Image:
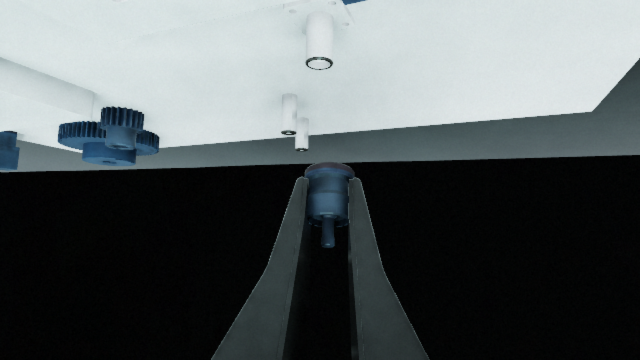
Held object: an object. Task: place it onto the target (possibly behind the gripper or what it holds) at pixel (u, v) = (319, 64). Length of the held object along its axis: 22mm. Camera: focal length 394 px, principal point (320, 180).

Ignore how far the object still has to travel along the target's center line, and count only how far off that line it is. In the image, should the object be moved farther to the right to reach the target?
No
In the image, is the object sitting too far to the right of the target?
Yes
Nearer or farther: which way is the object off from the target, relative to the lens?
Nearer
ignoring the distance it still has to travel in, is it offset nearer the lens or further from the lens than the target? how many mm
nearer the lens, 2 mm
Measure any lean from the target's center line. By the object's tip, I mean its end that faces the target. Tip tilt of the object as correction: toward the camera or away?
As correction, the tip should be tilted 16° toward the camera.
